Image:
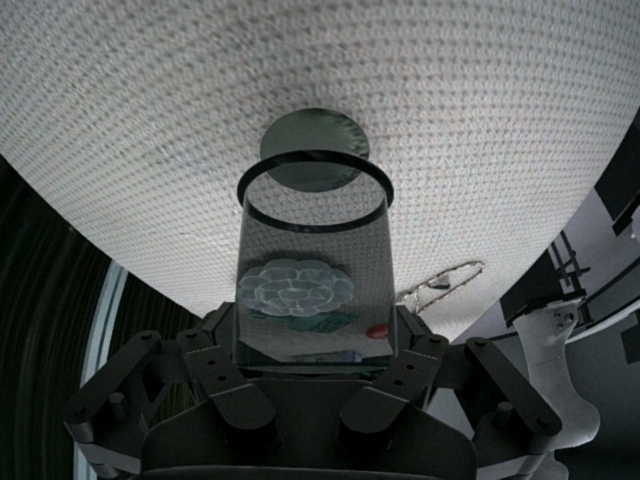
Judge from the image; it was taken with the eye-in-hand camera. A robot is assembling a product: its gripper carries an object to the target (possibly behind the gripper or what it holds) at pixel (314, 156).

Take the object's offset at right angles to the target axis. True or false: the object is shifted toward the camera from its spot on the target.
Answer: True
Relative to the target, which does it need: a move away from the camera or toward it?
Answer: away
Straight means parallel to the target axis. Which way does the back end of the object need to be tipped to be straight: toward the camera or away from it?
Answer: The back end needs to be tipped toward the camera.
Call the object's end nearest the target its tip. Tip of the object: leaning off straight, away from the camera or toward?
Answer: Toward
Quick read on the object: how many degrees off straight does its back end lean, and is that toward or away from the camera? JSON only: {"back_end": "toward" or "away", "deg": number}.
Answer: {"back_end": "away", "deg": 11}
